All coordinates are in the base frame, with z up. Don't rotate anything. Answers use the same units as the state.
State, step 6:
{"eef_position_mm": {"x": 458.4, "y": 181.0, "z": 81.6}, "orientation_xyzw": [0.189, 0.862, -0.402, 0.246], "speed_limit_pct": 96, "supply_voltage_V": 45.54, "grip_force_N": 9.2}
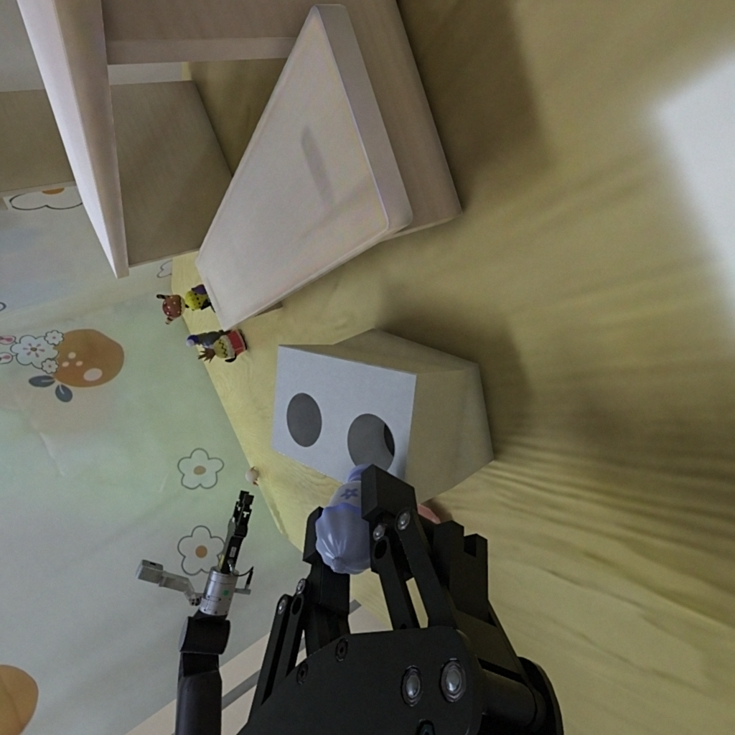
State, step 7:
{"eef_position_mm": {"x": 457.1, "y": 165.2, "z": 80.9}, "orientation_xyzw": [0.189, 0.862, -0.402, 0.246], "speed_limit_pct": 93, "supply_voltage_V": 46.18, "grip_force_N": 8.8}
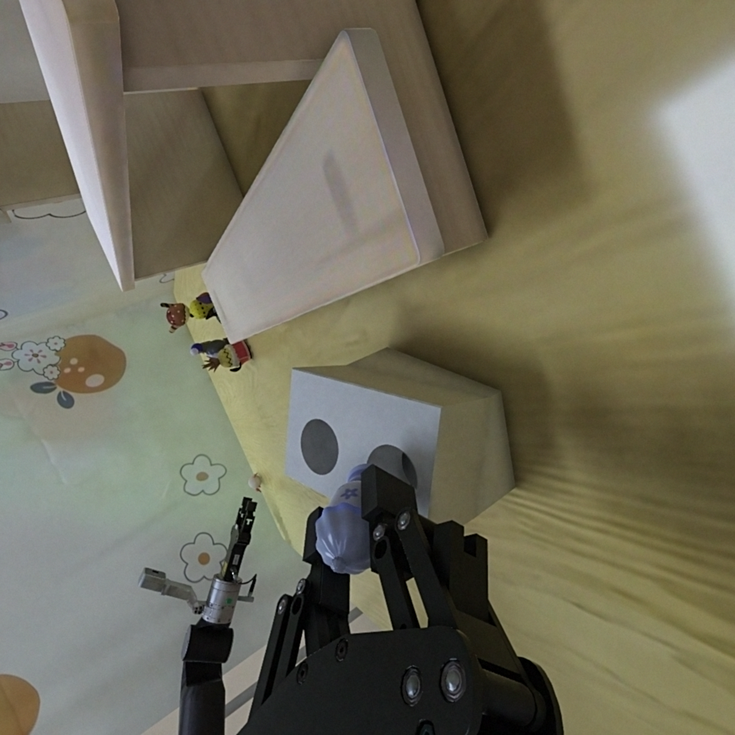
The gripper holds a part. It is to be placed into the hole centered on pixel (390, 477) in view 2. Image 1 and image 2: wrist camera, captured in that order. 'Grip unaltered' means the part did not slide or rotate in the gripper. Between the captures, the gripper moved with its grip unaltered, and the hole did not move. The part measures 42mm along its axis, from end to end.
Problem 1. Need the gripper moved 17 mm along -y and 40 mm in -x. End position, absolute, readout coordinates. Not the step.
{"x": 417.1, "y": 148.2, "z": 80.9}
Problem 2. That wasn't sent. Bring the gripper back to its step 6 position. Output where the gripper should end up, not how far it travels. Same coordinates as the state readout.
{"x": 458.4, "y": 181.0, "z": 81.6}
